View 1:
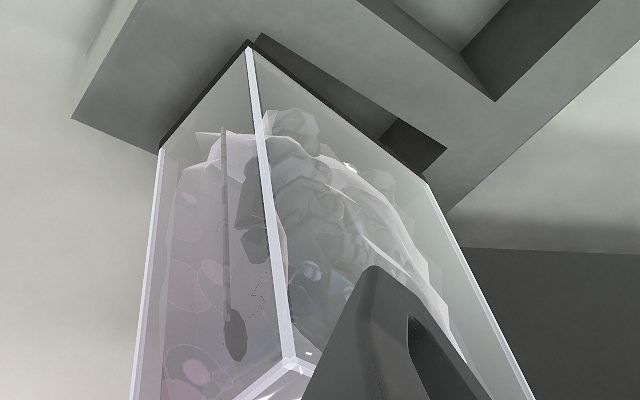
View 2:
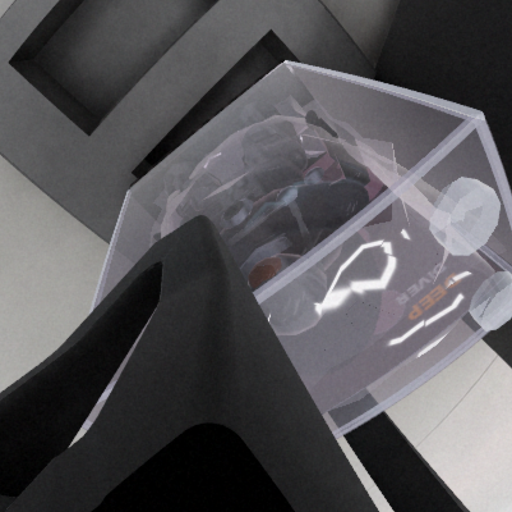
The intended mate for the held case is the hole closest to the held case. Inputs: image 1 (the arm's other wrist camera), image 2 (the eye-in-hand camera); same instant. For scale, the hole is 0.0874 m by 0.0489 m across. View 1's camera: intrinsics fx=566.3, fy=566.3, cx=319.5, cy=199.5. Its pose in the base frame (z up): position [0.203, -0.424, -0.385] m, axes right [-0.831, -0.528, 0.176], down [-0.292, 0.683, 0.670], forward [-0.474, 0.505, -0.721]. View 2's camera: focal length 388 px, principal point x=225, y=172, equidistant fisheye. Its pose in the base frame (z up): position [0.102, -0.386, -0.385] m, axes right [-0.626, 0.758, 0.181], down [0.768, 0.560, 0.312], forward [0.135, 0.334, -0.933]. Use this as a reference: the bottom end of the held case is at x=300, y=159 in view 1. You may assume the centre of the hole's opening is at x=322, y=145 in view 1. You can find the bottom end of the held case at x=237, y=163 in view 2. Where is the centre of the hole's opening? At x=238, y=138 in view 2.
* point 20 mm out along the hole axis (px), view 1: x=332, y=180
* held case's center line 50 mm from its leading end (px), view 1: x=322, y=259
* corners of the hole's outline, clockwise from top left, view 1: x=261, y=31, x=448, y=148, x=366, y=227, x=181, y=142
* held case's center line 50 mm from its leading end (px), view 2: x=259, y=213
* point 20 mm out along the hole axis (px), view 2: x=249, y=149
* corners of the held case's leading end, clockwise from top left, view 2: x=128, y=186, x=282, y=59, x=341, y=141, x=197, y=255
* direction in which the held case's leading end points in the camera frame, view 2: [-0.11, -0.33, 0.94]
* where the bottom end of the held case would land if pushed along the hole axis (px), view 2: x=233, y=158
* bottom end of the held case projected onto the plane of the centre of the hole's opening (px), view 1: x=297, y=145
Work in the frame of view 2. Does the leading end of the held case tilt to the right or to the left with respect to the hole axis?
right
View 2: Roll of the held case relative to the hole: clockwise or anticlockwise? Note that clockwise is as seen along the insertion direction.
clockwise
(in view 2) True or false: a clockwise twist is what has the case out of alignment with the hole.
True
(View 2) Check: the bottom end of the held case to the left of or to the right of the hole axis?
left
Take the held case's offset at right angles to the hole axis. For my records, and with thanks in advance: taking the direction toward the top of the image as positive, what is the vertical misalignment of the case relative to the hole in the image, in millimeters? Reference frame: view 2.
-9.1 mm
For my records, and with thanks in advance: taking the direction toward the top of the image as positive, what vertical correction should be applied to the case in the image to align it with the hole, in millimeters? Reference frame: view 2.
+9.1 mm
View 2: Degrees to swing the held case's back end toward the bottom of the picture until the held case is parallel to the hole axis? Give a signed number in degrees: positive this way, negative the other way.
-1
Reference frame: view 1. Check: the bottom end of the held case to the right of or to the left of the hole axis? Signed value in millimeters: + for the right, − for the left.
-8.9
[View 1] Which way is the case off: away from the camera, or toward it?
toward
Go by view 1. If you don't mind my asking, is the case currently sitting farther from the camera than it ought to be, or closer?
closer
